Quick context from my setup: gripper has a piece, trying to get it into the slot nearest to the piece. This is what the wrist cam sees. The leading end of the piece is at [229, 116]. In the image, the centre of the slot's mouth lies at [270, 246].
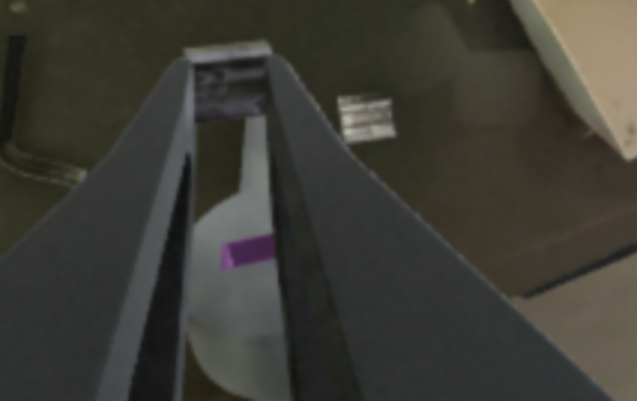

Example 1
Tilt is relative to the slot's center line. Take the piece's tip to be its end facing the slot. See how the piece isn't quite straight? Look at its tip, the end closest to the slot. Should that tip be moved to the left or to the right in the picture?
Right
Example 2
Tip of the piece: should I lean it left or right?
Right.
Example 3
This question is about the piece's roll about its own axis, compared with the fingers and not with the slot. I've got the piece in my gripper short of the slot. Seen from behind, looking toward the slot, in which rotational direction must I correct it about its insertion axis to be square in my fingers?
Clockwise
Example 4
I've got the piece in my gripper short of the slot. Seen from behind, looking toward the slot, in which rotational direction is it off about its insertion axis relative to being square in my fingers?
Counter-clockwise
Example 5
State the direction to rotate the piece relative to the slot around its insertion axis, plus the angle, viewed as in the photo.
clockwise, 12°
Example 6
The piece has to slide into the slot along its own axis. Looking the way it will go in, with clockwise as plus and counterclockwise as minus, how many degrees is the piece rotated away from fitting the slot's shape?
-12°
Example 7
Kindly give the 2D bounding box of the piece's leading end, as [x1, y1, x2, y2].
[187, 105, 273, 127]
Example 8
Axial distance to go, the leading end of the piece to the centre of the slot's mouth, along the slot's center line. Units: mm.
28 mm
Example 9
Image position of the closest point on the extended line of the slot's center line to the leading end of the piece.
[230, 115]
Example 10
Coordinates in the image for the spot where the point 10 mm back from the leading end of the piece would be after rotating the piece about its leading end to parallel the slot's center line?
[214, 66]
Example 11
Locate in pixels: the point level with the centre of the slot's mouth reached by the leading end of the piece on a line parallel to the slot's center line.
[270, 247]
